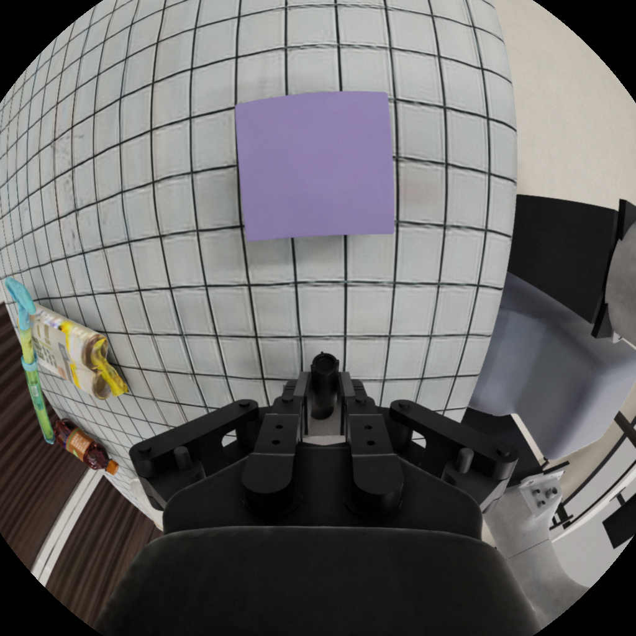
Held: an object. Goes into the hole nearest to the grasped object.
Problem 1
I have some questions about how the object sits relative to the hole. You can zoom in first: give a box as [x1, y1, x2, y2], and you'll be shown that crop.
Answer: [280, 360, 380, 460]
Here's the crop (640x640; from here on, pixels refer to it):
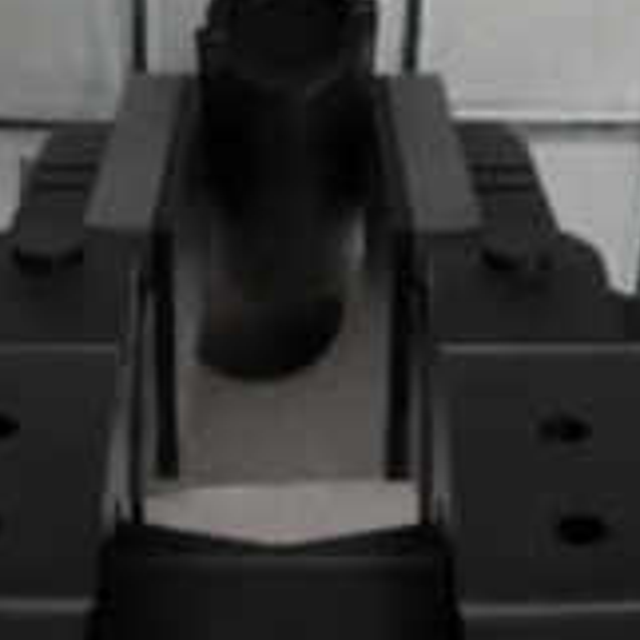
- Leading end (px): [286, 238]
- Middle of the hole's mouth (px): [259, 302]
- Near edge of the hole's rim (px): [272, 380]
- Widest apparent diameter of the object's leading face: 154 px
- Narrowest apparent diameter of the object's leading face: 136 px
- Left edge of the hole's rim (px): [174, 316]
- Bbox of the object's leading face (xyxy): [209, 171, 363, 308]
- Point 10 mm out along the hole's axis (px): [251, 266]
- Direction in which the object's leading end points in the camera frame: [0.02, 0.68, 0.73]
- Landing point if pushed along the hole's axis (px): [294, 285]
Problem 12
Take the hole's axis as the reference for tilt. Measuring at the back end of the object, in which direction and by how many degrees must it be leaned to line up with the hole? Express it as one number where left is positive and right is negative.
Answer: +4°
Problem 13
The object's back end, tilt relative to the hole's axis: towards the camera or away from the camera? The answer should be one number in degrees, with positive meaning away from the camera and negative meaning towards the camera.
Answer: 0
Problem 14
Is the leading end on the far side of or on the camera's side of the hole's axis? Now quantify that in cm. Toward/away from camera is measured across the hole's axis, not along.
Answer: Far side, 0.13 cm
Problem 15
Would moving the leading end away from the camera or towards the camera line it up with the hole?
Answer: Towards
